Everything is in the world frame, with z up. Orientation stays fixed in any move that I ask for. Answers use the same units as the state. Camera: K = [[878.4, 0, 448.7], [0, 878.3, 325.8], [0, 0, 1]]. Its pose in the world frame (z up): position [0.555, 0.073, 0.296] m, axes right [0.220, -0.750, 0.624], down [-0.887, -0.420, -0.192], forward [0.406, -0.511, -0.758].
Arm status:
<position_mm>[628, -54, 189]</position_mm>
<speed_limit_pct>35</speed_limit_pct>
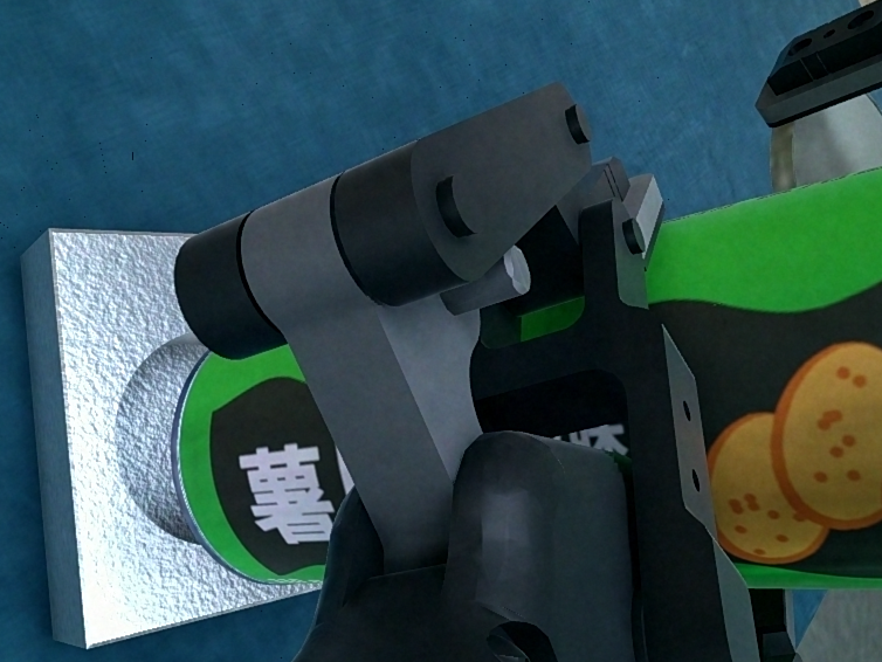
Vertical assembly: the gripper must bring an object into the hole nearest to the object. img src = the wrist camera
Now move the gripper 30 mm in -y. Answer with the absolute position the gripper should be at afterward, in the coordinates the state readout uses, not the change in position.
[628, -84, 189]
